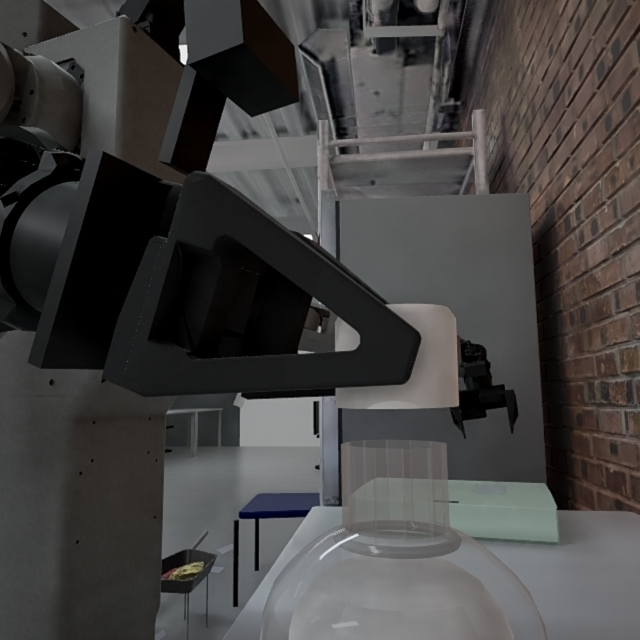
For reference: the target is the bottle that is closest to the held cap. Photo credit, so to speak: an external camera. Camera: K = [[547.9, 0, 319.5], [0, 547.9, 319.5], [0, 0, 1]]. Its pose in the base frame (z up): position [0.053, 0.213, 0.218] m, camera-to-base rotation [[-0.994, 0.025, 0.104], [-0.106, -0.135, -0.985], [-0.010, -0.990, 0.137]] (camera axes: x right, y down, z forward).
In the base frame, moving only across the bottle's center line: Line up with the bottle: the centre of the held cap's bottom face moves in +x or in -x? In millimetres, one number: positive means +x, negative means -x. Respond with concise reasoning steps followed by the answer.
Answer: Move right ≈ -1.0 mm, along [-1.00, 0.03, 0.00]
Move away from the camera ≈ 3.2 mm, along [-0.03, -1.00, 0.00]
x: -1.0 × -1.0 + 3.2 × -0.03 = 0.9 mm
Answer: 0.9

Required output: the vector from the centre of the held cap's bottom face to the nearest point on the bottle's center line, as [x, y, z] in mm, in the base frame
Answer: [0.9, -3.2, 0.0]

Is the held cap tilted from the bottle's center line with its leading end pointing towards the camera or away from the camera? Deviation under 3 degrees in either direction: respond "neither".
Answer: neither

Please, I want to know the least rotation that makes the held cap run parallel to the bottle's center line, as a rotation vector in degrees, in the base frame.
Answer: [1, 0, 0]

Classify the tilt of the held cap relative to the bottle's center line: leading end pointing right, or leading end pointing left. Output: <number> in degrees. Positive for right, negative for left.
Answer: 0

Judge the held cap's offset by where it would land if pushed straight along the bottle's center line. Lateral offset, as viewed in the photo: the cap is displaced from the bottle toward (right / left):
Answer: Right

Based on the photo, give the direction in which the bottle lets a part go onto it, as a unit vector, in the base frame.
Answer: [0.00, 0.00, -1.00]

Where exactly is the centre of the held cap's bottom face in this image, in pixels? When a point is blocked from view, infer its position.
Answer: (395, 406)

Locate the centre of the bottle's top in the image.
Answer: (393, 443)

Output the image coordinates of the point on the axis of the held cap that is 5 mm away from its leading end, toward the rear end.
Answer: (395, 389)

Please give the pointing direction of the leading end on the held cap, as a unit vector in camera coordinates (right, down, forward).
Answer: [0.02, 0.99, -0.12]

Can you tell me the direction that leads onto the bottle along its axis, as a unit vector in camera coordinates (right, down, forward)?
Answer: [0.01, 0.99, -0.14]

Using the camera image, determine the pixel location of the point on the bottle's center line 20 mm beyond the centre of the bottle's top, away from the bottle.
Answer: (391, 378)

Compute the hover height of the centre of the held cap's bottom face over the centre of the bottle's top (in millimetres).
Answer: 11.5 mm

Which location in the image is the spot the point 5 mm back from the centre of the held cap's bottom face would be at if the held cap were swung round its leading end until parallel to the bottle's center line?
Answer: (395, 389)

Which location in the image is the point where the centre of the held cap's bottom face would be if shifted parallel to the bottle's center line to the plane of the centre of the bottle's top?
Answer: (396, 444)
